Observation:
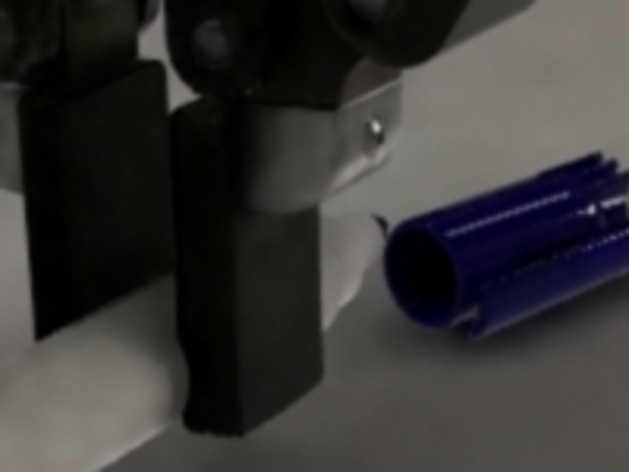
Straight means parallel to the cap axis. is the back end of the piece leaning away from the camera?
no
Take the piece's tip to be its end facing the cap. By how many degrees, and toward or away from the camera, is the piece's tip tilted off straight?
21 degrees, away from the camera.
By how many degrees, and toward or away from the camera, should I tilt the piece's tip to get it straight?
21 degrees, toward the camera.
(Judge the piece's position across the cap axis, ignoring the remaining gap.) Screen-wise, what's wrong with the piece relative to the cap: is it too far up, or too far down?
It's too far up on the screen.
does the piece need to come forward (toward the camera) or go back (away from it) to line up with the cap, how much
back, 3.1 mm
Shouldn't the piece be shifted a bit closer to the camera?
No
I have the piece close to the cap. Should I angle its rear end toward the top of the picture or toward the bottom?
Top
